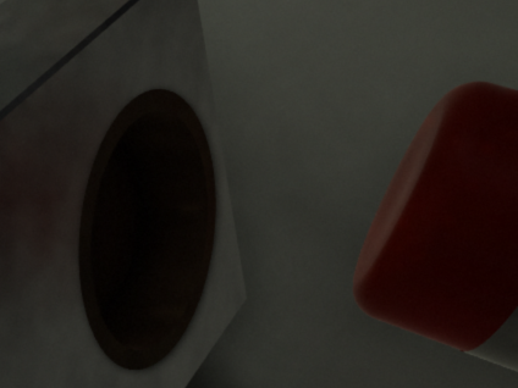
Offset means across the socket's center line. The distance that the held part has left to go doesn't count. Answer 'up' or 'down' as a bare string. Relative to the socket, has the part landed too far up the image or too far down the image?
up

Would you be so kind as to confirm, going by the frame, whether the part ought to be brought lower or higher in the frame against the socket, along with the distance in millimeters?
Lower, 7 mm

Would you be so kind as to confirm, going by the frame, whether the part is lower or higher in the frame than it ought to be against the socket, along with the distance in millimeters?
Higher, 7 mm

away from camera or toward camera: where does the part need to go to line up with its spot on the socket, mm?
toward camera, 13 mm

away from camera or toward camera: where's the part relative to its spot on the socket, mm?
away from camera, 13 mm

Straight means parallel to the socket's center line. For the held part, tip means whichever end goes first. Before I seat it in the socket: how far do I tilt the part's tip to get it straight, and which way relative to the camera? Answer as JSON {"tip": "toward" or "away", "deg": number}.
{"tip": "away", "deg": 22.0}

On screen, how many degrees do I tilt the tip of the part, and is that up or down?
16.7°, down

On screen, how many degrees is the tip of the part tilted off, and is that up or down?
16.7°, up

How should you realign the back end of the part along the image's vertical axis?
Tilt it up
